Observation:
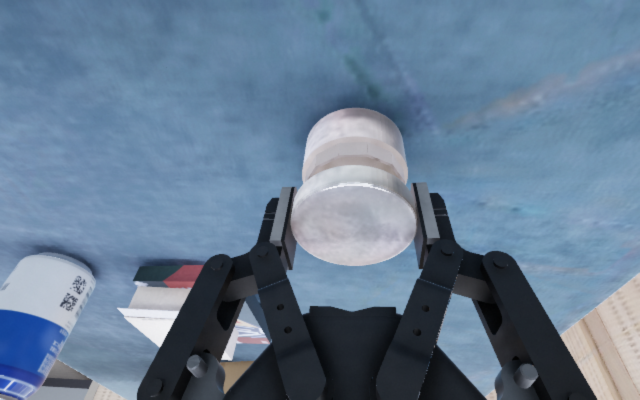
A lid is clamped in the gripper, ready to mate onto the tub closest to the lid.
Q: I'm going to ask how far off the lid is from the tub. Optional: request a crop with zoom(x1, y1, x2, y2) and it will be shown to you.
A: zoom(250, 120, 420, 290)
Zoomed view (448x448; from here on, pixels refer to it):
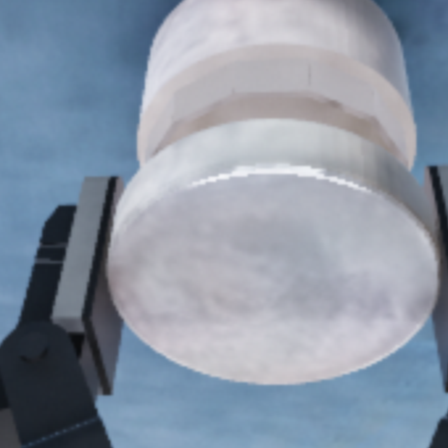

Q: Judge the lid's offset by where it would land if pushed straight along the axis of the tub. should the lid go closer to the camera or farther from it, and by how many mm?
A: farther from the camera, 2 mm

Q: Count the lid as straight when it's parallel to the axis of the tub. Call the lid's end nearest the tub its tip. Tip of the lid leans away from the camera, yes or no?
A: Yes

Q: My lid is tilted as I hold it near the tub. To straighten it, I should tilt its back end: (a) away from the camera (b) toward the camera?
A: a

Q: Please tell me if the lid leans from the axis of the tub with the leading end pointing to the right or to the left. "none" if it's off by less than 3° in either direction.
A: none

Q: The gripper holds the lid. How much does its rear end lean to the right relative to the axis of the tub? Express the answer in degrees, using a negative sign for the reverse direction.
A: 0

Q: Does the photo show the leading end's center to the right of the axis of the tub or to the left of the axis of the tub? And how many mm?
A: Left, 1 mm

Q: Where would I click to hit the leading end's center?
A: (271, 238)

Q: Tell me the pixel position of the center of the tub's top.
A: (275, 189)

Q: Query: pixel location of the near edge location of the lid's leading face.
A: (271, 114)

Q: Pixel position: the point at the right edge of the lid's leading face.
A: (433, 238)

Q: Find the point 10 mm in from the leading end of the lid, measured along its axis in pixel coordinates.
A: (271, 279)

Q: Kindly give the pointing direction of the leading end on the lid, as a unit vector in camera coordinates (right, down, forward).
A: [0.07, -0.70, 0.71]

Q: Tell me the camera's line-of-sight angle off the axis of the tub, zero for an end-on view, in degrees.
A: 47°

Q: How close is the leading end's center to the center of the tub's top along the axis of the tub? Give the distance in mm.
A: 15 mm

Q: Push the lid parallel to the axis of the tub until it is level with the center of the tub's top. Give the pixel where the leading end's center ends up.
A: (271, 181)

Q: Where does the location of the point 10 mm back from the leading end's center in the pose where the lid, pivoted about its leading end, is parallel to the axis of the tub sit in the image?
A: (271, 281)

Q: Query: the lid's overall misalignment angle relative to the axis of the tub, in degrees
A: 3°
